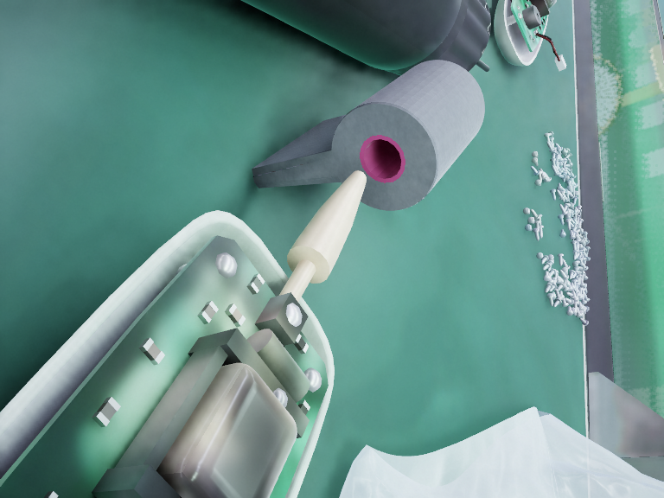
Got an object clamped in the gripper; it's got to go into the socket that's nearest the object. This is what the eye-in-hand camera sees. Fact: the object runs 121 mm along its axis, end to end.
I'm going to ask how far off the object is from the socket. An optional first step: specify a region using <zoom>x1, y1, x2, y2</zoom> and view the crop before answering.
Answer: <zoom>270, 110, 460, 300</zoom>
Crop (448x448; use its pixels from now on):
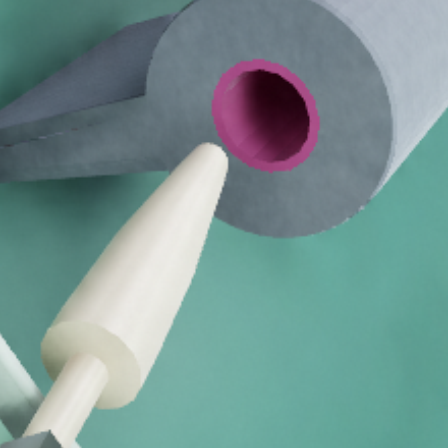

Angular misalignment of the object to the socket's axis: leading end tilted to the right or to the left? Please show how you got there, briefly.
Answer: Leading end at x=210, y=159
30 mm back along its center line: x=57, y=423
If it were straight, that would be at x=0, y=352
The difference has a component of 51.4 px to the right
At about 15.89 px/mm, that's 51.4 / 15.89 = 3.2 mm
Its rear end leans asin(3.2 / 30) = 6° that way, so its leading end points to the left
Answer: Left

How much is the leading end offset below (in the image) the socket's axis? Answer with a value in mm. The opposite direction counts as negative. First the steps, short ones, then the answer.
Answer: Leading end at x=210, y=159, socket at x=264, y=116
Gap along the axis ≈ 9.5 mm
Pushed straight in, it lands at x=259, y=114
Its miss has a component of 0.9 px toward the top of the picture
Scale that way ≈ 12.23 px/mm
Offset = 0.9 / 12.23 = 0.1 mm
Answer: -0.1

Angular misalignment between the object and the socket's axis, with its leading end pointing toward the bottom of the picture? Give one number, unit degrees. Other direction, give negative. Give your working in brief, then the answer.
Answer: Leading end at x=210, y=159
30 mm back along its center line: x=57, y=423
If it were straight, that would be at x=0, y=352
The difference has a component of 62.1 px toward the bottom of the picture
At about 14.92 px/mm, that's 62.1 / 14.92 = 4.2 mm
Its rear end leans asin(4.2 / 30) = 8° that way, so its leading end points toward the top of the picture
Answer: -8

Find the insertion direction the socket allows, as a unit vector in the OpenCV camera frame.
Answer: [0.43, -0.45, 0.78]

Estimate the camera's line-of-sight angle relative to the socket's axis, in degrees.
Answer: 30 degrees

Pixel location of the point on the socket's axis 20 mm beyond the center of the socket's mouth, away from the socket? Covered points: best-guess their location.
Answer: x=154, y=219

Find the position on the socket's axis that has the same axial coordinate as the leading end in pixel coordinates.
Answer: x=216, y=161
